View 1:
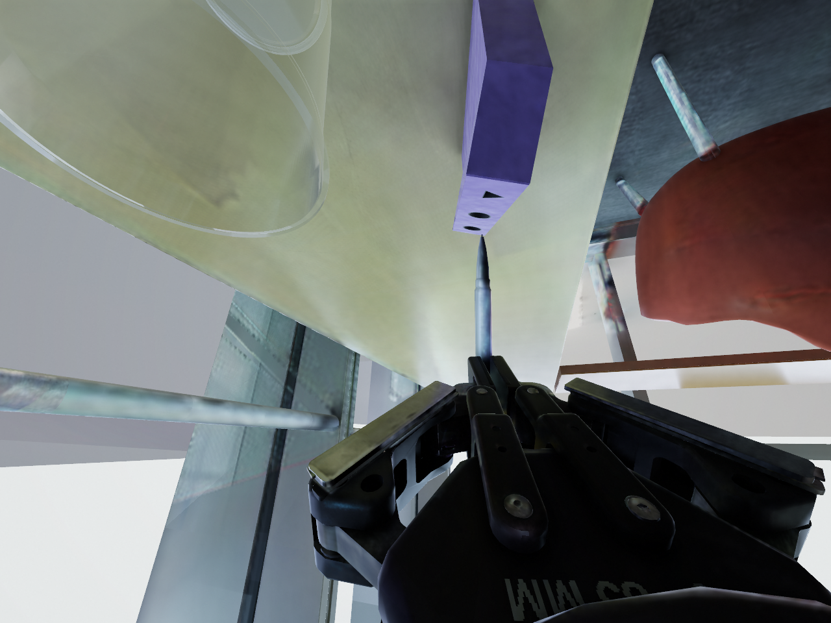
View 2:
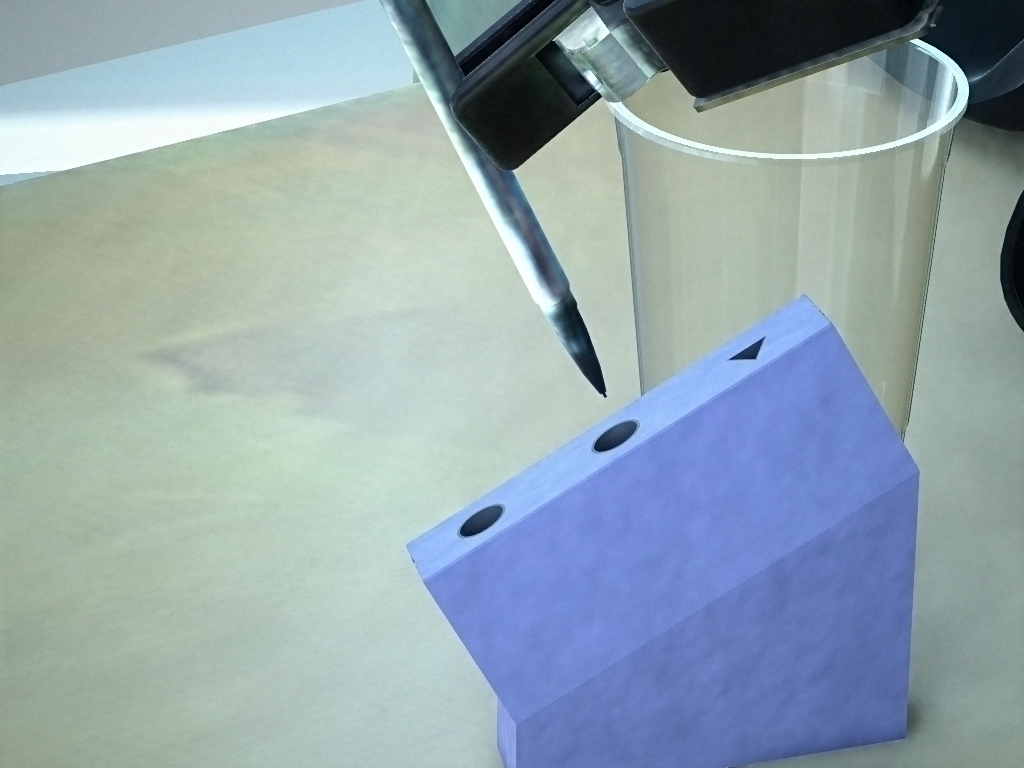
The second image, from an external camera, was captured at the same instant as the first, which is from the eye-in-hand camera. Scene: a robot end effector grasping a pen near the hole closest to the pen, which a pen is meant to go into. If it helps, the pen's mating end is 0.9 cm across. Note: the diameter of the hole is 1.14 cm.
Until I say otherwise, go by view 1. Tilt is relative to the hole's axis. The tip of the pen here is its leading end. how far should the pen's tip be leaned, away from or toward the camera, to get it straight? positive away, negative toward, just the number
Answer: -2.9°
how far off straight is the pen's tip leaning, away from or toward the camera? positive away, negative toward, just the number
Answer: +2.9°
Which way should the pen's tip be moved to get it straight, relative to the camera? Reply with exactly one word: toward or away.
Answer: toward
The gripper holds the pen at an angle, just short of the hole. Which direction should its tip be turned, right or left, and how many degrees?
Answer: Right, 11.3 degrees
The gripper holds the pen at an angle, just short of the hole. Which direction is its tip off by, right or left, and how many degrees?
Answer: Left, 11.3 degrees
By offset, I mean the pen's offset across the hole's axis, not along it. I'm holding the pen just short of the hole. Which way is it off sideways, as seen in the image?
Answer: Right.
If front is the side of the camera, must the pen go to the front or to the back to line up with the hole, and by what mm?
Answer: To the back, 2 mm.
